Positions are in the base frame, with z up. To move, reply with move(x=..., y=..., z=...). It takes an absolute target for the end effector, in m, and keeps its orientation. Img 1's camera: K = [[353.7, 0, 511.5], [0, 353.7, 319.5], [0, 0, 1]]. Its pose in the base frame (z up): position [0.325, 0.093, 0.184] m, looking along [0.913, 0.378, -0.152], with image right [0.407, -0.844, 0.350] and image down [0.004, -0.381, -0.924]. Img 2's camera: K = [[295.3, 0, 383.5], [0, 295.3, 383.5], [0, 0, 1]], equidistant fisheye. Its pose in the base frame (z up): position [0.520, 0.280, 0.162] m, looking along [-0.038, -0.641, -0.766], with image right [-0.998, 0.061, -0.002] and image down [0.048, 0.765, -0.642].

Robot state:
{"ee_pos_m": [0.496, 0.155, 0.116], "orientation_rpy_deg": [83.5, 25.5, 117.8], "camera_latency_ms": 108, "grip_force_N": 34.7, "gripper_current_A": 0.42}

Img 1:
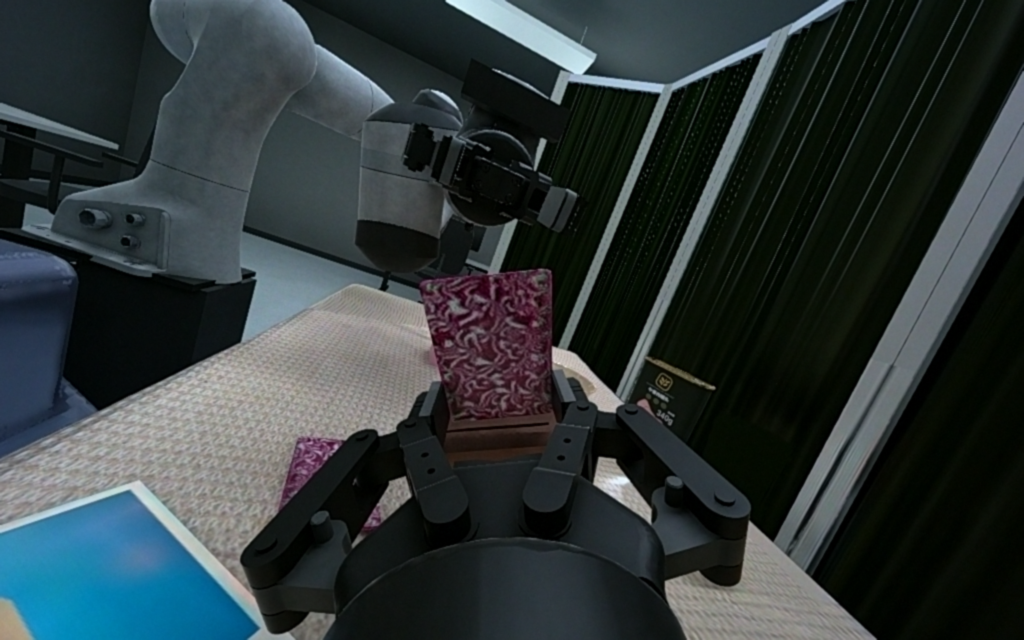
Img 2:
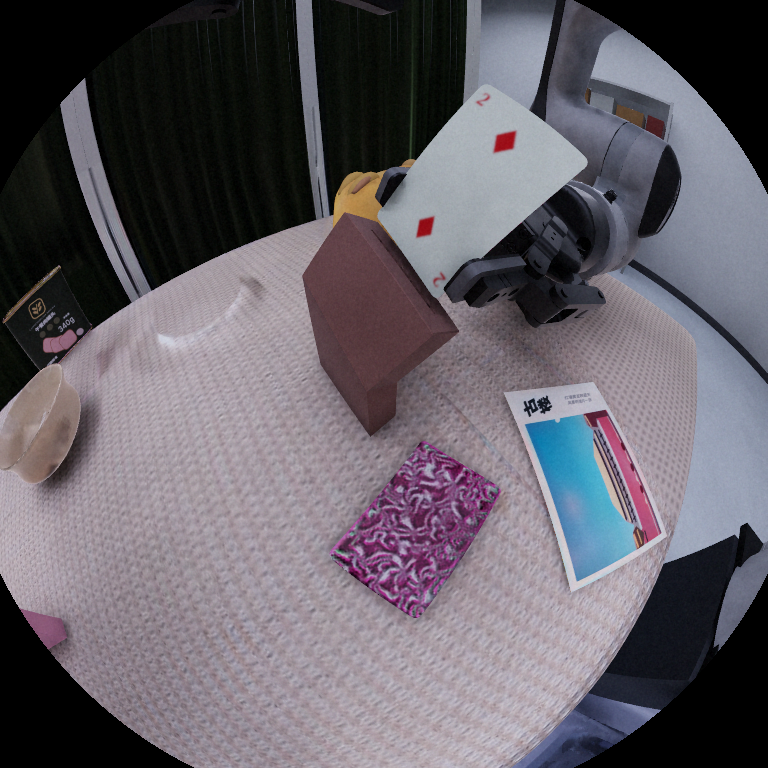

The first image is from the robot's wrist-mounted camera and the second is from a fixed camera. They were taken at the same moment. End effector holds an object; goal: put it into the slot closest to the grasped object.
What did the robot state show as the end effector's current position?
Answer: [0.496, 0.155, 0.116]
